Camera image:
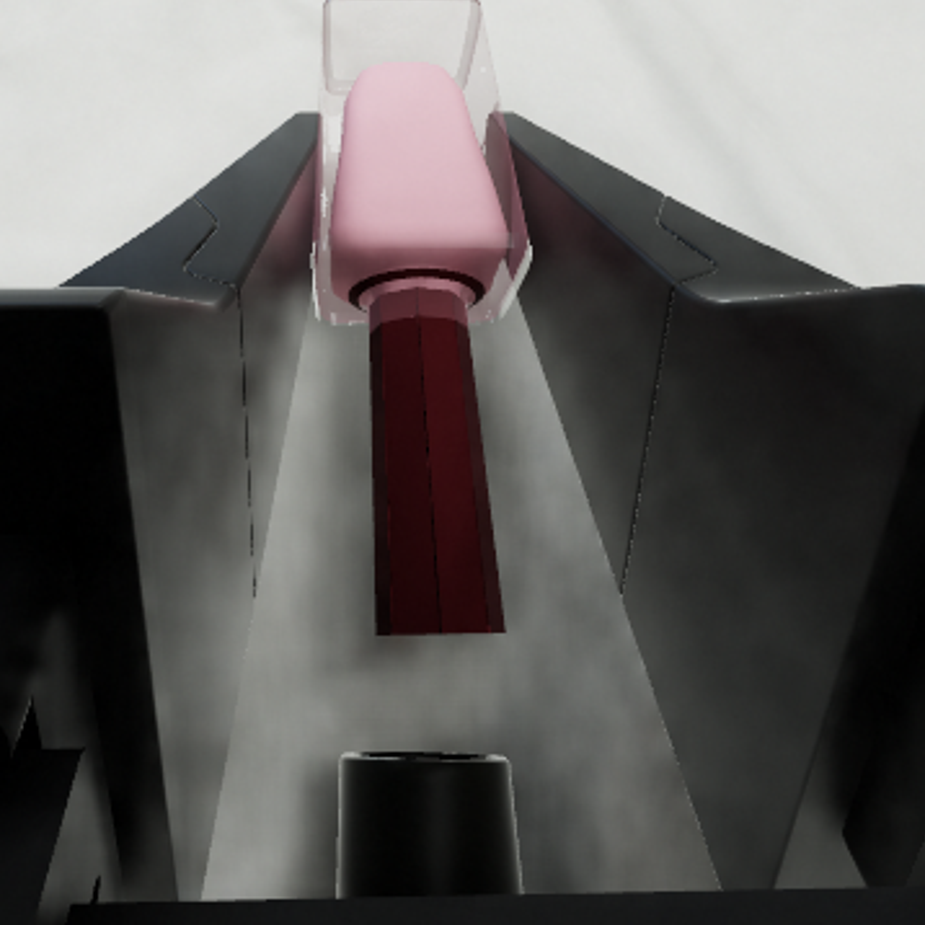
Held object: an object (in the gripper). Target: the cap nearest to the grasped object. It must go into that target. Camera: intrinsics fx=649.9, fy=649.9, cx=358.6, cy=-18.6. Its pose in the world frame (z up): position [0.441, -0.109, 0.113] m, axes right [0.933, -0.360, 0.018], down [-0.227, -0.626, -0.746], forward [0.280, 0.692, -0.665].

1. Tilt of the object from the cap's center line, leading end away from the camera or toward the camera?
away

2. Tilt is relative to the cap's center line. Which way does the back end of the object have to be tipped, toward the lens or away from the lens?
Away from the lens

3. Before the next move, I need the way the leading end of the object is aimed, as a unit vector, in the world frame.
[-0.35, -0.94, -0.06]

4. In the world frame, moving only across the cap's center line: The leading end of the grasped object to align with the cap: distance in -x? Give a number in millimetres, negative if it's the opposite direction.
+1.2

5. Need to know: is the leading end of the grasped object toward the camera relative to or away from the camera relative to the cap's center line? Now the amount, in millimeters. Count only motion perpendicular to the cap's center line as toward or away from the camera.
Can't tell exactly from this view: somewhere between 16.0 mm toward and 7.0 mm away. I'd look again from closer, or from another side.

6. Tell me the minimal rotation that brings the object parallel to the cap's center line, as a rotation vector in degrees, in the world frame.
[-3, 1, -2]

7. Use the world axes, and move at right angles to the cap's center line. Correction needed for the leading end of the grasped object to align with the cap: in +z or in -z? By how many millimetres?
Hard to tell from this view: somewhere between 12.0 mm -z and 0.0 mm. I'd look again from closer, or from another side.

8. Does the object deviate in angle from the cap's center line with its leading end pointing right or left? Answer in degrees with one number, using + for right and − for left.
+1

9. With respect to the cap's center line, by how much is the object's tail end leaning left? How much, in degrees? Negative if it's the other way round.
+1

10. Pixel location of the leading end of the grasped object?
(440, 634)

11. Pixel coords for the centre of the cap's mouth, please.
(424, 755)

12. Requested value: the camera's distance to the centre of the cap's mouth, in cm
10.1 cm

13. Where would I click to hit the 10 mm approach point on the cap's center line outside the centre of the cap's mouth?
(418, 616)

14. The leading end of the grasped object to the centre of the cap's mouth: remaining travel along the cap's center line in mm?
8.1 mm

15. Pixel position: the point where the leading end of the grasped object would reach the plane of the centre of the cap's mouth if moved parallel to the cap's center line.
(447, 761)

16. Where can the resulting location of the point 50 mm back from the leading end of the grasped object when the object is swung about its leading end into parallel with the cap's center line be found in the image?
(414, 181)
